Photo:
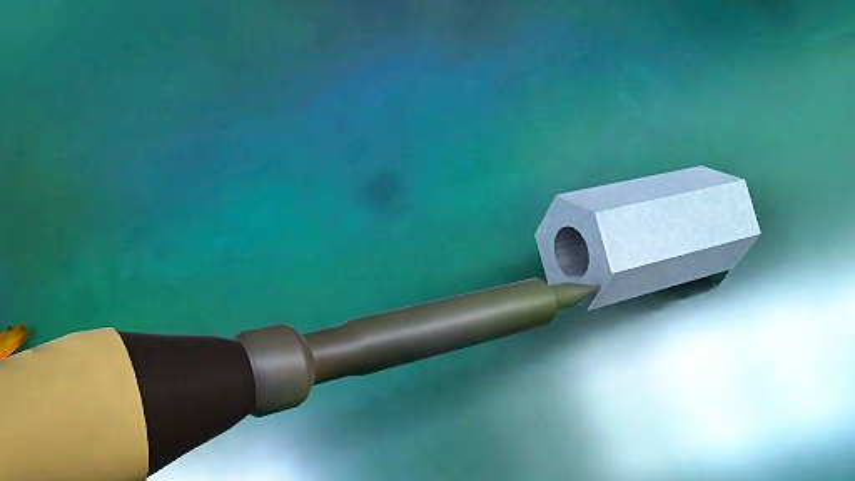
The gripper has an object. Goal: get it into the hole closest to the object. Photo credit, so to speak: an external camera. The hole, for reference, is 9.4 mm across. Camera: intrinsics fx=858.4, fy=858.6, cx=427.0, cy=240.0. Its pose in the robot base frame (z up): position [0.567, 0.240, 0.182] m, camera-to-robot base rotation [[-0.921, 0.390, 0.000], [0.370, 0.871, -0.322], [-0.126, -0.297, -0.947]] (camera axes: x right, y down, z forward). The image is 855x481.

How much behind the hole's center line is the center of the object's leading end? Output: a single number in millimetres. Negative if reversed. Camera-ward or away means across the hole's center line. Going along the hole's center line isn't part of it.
-5
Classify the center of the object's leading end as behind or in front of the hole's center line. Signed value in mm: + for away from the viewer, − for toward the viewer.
-5
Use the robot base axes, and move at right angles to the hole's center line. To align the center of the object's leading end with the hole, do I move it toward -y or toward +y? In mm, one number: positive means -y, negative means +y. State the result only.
8
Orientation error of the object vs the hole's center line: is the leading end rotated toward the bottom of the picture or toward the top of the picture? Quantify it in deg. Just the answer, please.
1.1° down
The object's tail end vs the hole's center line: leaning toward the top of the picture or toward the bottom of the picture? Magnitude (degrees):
1.1° up
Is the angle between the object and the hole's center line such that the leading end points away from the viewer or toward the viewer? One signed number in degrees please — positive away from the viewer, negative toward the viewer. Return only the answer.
3.0
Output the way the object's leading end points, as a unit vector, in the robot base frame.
[-0.83, 0.00, -0.56]
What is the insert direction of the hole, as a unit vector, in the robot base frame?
[-0.86, 0.00, -0.51]
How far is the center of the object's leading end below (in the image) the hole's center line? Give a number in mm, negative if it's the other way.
7
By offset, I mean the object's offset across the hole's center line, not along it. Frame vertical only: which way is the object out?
Toward the bottom
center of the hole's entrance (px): [571, 252]
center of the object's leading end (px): [592, 288]
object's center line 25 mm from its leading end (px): [474, 318]
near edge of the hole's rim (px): [587, 247]
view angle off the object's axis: 48.0°
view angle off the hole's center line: 51.8°
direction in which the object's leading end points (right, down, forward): [0.83, -0.15, 0.53]
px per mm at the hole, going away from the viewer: 3.5
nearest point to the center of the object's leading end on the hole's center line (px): [564, 254]
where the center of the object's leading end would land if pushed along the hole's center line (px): [599, 286]
